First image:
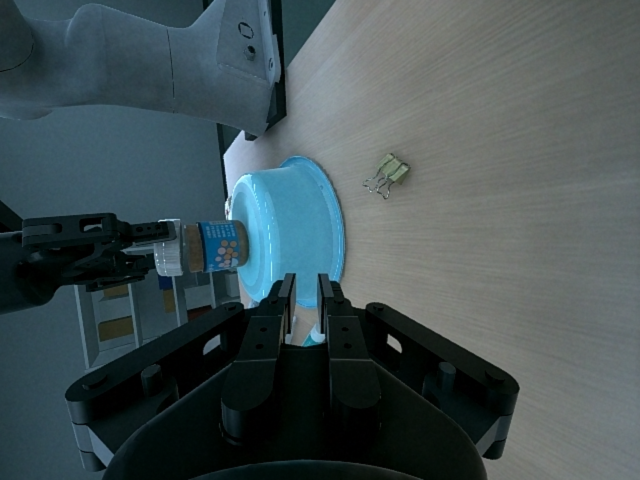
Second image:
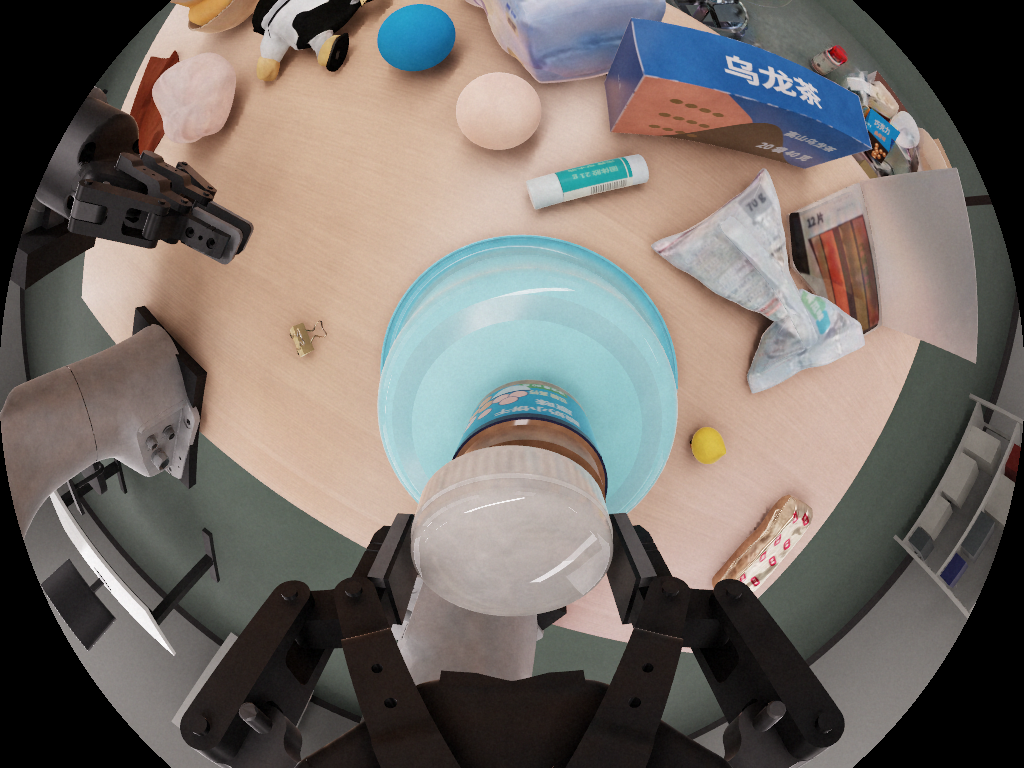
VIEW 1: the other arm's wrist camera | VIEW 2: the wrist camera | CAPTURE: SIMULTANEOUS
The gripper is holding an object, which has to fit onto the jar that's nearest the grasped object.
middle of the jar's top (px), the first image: (187,248)
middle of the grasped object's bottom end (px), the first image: (181,247)
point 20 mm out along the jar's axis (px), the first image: (169,250)
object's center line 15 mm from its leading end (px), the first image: (167,247)
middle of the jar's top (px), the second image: (526,510)
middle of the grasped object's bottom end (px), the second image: (511,521)
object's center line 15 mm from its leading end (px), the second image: (512,551)
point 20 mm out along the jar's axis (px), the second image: (525,544)
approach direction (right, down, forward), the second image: [0.06, -0.29, 0.95]
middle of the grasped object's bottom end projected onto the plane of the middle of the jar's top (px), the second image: (512,510)
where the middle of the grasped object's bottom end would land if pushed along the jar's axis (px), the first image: (187,246)
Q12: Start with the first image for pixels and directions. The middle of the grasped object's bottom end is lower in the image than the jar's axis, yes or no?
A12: no
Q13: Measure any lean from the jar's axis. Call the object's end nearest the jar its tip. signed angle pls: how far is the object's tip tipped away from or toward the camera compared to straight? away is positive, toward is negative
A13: -6°
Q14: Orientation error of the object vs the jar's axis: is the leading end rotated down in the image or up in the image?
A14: down
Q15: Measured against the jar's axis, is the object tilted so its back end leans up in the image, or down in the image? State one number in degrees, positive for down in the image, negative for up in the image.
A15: -4
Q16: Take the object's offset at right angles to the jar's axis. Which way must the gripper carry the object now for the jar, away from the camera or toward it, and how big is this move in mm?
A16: Away from the camera, 4.5 mm.
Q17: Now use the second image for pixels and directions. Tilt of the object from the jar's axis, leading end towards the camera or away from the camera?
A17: towards
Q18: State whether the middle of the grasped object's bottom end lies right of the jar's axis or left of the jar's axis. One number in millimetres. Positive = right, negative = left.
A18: -5.3
